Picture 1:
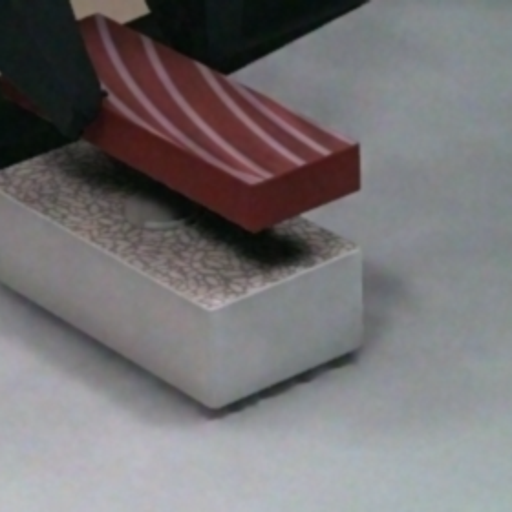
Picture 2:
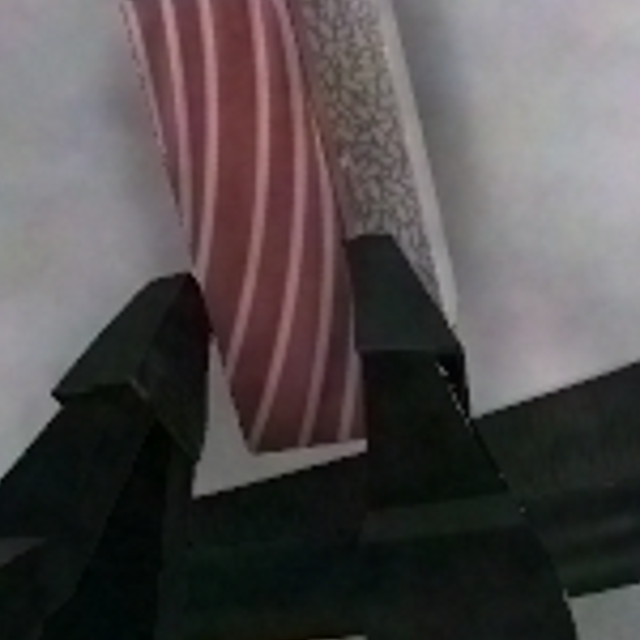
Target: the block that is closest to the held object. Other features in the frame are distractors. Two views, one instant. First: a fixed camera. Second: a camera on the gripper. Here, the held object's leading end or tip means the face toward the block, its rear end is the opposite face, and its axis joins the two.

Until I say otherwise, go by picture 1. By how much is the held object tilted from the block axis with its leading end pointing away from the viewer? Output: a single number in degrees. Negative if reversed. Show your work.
Leading end at (174, 141)
10 mm back along its center line: (172, 92)
If it were straight, that would be at (172, 92)
The difference has a component of 0.5 px toward the viewer
At about 2.32 px/mm, that's 0.5 / 2.32 = 0.2 mm
Its rear end leans asin(0.2 / 10) = 1° that way, so its leading end points away from the viewer
=> 1
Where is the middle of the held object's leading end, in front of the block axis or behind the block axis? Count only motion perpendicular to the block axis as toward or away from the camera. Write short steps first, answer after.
Picture 1: leading end at (174, 141), block at (163, 204)
Picture 2: leading end at (274, 207), block at (308, 179)
Let g be the gap along the axis, d the offset away from picture 1's camera, and s the offset to the right in picture 1
s ≈ 2.6 mm
In picture 1 it looks 11.4 mm out along the axis: 0.89 g + 0.45 d = 11.4
In picture 2 it looks 6.7 mm out along the axis: 0.34 g + 0.93 d + 0.13 s = 6.7
Solving: g = 11.5 mm, d = 2.6 mm
=> Behind
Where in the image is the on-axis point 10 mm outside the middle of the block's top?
(161, 155)
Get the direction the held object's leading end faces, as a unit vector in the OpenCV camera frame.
[0.06, 0.87, 0.49]
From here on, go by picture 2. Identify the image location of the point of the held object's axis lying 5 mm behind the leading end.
(267, 217)
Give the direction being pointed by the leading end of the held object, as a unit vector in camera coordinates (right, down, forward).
[0.25, -0.19, 0.95]
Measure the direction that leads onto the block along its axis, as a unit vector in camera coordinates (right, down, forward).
[0.26, -0.20, 0.94]
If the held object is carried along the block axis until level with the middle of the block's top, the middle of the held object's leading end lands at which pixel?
(288, 186)
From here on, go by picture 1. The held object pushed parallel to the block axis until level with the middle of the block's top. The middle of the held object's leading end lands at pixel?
(177, 197)
